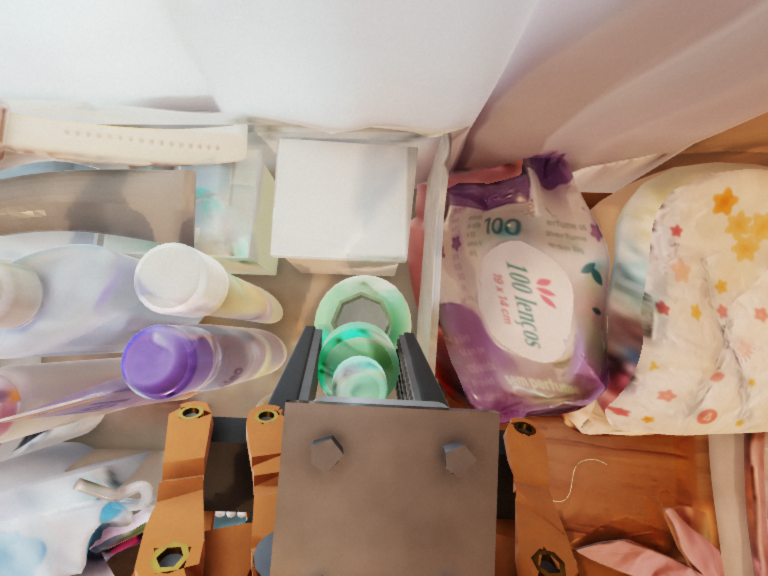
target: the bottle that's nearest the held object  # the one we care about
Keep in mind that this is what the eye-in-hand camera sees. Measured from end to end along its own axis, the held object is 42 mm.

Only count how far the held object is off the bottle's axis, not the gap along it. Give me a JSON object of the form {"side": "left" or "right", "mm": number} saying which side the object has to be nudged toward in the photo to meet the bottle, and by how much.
{"side": "right", "mm": 1.4}
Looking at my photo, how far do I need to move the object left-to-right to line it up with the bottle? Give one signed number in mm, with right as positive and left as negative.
+1.4 mm
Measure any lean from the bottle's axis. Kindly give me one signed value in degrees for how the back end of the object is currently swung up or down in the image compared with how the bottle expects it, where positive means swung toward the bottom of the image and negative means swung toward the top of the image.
+12.6°
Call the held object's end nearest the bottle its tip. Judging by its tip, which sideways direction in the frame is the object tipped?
Left
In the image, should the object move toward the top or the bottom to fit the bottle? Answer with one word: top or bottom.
top
